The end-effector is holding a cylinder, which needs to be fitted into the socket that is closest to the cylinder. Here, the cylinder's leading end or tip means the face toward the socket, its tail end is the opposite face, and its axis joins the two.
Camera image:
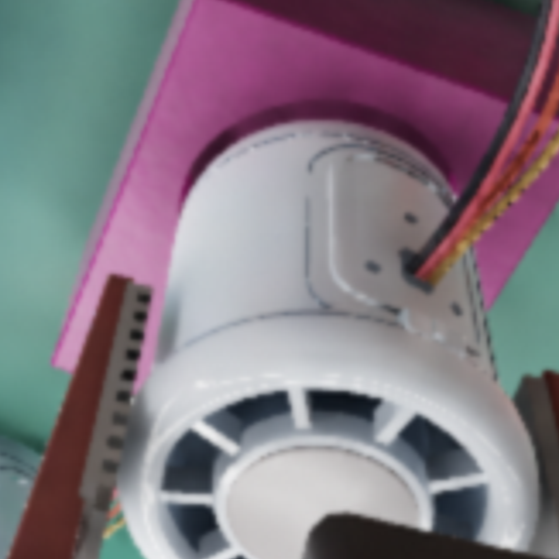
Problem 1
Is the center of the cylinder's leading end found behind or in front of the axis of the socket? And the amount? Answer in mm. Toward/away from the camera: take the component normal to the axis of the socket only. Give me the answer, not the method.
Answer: In front, 2.8 mm
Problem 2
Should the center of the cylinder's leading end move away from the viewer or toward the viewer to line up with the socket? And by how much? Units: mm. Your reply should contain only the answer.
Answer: Away, 2.8 mm
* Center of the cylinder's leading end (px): [321, 231]
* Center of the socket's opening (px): [318, 221]
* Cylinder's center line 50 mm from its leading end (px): [321, 439]
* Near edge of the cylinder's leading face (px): [321, 115]
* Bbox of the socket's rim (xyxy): [179, 99, 462, 331]
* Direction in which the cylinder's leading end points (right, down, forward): [0.14, -0.48, 0.87]
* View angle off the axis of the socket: 35.2 degrees
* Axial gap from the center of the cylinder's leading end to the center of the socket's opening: 6.9 mm
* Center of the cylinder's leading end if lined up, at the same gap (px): [318, 243]
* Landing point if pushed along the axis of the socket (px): [321, 209]
